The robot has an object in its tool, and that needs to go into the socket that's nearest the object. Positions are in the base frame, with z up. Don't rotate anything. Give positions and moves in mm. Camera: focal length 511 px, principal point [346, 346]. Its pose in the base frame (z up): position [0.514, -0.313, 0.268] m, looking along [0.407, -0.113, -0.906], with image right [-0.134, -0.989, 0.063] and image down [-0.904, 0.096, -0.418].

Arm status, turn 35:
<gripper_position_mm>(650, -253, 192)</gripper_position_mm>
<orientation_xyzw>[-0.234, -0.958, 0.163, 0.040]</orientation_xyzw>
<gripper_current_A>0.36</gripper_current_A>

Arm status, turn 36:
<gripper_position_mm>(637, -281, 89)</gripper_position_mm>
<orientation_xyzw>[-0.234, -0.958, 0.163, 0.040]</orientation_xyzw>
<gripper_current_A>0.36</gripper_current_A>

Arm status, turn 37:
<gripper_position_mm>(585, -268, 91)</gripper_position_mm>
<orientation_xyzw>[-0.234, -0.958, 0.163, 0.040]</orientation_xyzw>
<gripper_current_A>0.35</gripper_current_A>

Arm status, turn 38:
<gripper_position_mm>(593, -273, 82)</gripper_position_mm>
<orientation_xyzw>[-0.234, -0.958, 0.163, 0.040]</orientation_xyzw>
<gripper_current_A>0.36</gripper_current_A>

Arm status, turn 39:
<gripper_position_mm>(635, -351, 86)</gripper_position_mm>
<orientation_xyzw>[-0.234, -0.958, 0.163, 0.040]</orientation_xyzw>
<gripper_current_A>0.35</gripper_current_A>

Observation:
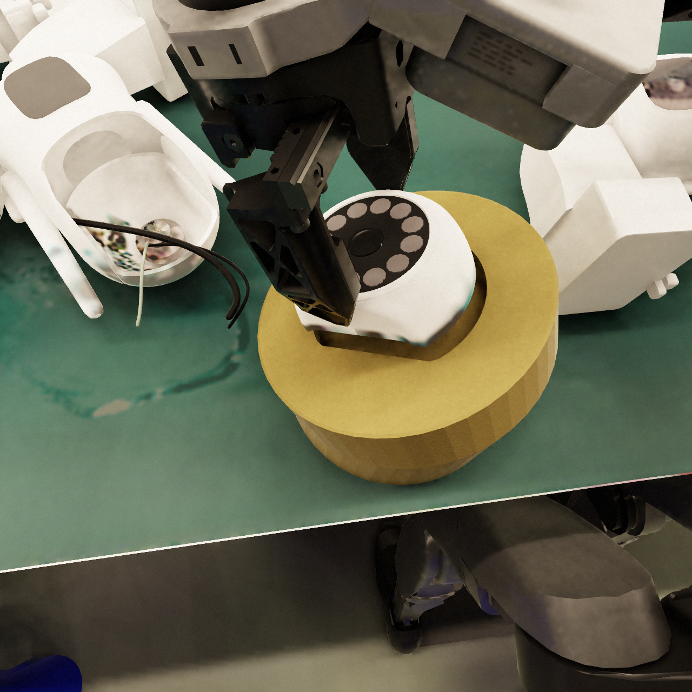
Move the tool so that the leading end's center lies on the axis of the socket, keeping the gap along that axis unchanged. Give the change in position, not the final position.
(-1, -3, 1)
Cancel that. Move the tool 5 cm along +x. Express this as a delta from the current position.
(50, 0, 0)
